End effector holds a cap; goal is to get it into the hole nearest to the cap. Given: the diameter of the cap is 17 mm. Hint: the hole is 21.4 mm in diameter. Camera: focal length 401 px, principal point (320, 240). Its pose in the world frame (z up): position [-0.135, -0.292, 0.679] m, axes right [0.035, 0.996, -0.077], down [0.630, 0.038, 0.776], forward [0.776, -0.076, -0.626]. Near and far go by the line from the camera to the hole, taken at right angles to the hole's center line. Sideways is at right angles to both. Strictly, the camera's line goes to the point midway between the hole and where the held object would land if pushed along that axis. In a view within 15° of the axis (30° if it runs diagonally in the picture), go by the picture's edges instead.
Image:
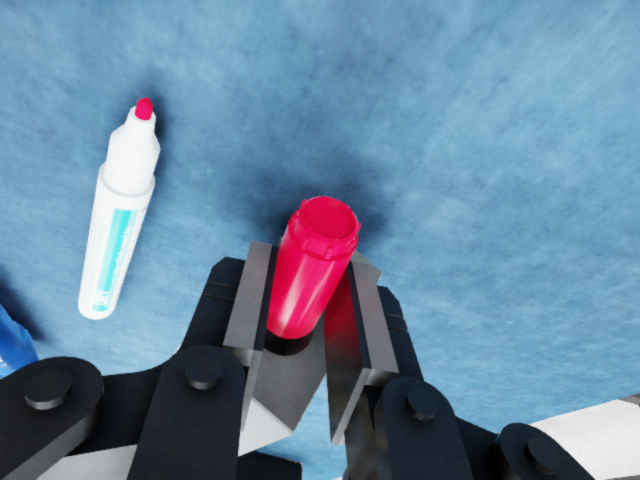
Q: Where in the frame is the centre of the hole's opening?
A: (282, 320)
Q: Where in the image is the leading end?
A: (289, 312)
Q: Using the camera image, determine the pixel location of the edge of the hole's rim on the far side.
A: (303, 300)
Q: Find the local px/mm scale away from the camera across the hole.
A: 2.9
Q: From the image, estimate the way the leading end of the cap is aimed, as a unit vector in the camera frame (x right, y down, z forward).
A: [-0.26, 0.60, 0.76]
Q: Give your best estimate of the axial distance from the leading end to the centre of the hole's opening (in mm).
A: 2.5 mm
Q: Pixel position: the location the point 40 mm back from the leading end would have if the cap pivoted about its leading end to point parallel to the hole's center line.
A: (366, 243)
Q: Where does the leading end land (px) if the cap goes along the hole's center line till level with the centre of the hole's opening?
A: (285, 316)
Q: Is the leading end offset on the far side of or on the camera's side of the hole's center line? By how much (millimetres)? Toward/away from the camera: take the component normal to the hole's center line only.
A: far side, 1.8 mm
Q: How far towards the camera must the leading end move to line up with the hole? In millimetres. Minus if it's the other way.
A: 1.8
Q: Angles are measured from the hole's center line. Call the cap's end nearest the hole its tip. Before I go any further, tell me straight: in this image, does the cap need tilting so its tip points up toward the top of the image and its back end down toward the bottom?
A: Yes
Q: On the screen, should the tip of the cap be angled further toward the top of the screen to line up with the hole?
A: Yes
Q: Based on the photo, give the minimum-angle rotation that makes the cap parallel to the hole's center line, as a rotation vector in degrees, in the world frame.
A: [0, 1, -15]
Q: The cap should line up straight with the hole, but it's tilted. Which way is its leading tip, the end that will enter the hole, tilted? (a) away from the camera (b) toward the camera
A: a
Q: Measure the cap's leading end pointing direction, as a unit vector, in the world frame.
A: [0.96, -0.29, 0.01]
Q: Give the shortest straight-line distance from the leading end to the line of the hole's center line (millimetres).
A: 1.8 mm
